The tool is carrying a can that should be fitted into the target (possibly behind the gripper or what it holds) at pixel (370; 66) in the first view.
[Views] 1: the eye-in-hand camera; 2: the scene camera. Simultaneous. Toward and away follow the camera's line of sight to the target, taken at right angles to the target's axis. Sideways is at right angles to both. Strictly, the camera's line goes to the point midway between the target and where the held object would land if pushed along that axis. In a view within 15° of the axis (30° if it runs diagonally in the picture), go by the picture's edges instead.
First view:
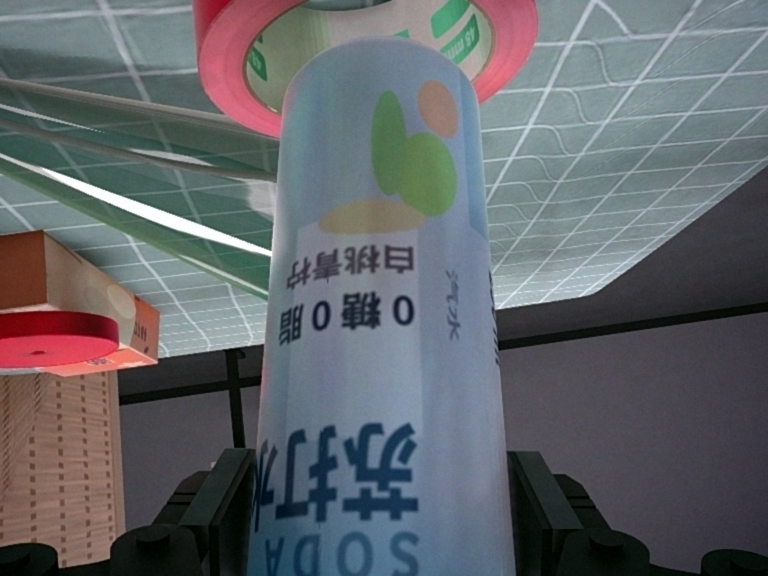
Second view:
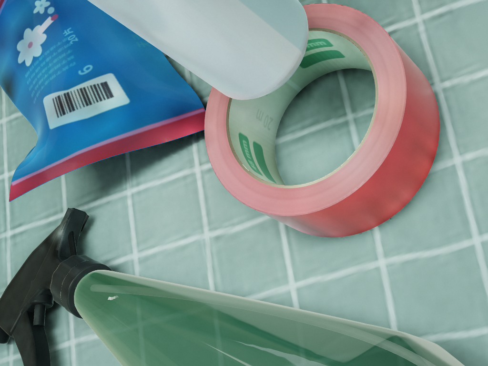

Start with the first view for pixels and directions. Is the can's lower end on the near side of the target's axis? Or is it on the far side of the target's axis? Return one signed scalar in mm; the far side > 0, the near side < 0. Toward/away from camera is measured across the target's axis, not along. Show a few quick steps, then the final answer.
The first view: leading end at (380, 93), target at (370, 66)
The second view: leading end at (269, 54), target at (298, 106)
Let g be the gap along the axis, d the offset away from the first view's camera, and s the offset to the right in the first view
s ≈ 1.7 mm
In the first view it looks 7.2 mm out along the axis: 0.85 g + 0.52 d = 7.2
In the second view it looks 23.8 mm out along the axis: 0.56 g - 0.73 d - 0.4 s = 23.8
Solving: g = 19.7 mm, d = -18.4 mm
So: -18.4
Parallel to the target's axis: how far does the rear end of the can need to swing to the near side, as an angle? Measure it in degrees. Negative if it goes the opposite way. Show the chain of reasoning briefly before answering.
If it were straight, the can would be seen about 61° from end-on
It's seen about 48° from end-on
Its rear end leans 61 - 48 = 13° to the near side, so its leading end points to the far side
So: -13
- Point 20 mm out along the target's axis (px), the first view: (380, 126)
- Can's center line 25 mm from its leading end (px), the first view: (380, 169)
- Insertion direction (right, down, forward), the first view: [-0.15, -0.96, 0.25]
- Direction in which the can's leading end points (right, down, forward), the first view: [0.00, -0.90, 0.44]
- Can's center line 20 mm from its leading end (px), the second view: (240, 31)
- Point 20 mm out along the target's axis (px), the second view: (278, 90)
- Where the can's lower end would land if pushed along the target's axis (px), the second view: (290, 71)
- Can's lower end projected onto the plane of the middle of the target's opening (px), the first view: (370, 29)
